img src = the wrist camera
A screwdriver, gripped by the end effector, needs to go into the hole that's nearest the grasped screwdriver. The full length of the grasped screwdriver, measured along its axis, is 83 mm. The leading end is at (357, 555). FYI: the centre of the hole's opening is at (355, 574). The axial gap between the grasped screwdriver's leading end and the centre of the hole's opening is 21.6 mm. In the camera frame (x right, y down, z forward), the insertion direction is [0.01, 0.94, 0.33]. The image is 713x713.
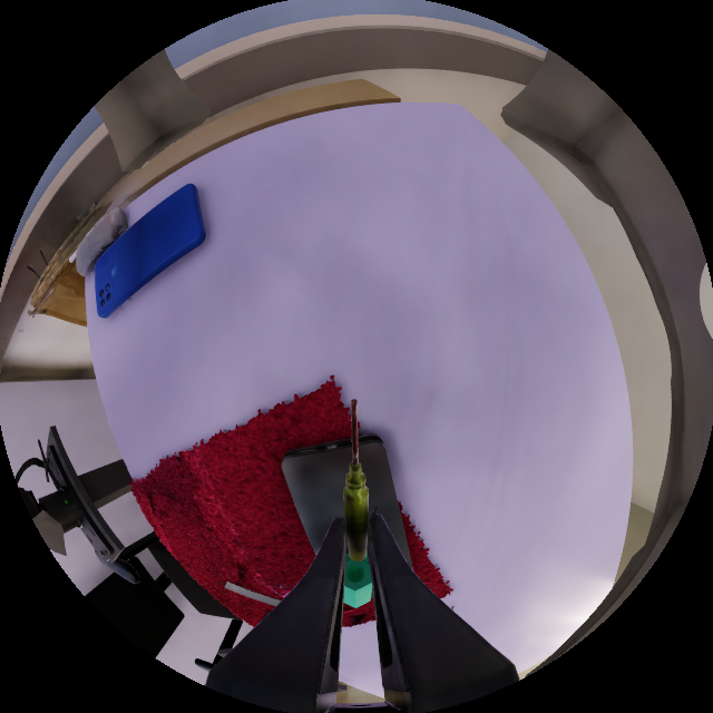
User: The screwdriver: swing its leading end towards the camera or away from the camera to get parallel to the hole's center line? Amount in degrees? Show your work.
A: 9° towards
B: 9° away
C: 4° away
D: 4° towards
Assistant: Leading end at (357, 555)
50 mm back along its center line: (355, 485)
If it were straight, that would be at (357, 492)
The difference has a component of 6.9 px away from the camera
At about 2.19 px/mm, that's 6.9 / 2.19 = 3.2 mm
Its tail end leans asin(3.2 / 50) = 4° that way, so its leading end points towards the camera
=> C

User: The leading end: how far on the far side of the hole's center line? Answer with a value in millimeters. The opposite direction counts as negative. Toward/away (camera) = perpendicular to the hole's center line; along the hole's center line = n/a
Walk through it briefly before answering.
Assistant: Leading end at (357, 555), hole at (355, 574)
Gap along the axis ≈ 21.6 mm
Pushed straight in, it lands at (358, 570)
Its miss has a component of 3.4 px away from the camera
Scale that way ≈ 1.58 px/mm
Offset = 3.4 / 1.58 = 2.2 mm
=> 2.2

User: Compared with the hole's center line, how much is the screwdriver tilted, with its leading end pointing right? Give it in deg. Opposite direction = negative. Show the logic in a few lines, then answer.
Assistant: Leading end at (357, 555)
50 mm back along its center line: (355, 485)
If it were straight, that would be at (357, 492)
The difference has a component of 1.4 px left
At about 3.02 px/mm, that's 1.4 / 3.02 = 0.5 mm
Its tail end leans asin(0.5 / 50) = 1° that way, so its leading end points right
=> 1

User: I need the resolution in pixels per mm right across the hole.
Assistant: 1.9

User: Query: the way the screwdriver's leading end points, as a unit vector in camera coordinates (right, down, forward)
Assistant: [0.02, 0.96, 0.27]

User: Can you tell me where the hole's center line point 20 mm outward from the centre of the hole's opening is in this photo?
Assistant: (354, 560)

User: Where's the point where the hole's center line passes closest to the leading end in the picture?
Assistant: (354, 559)
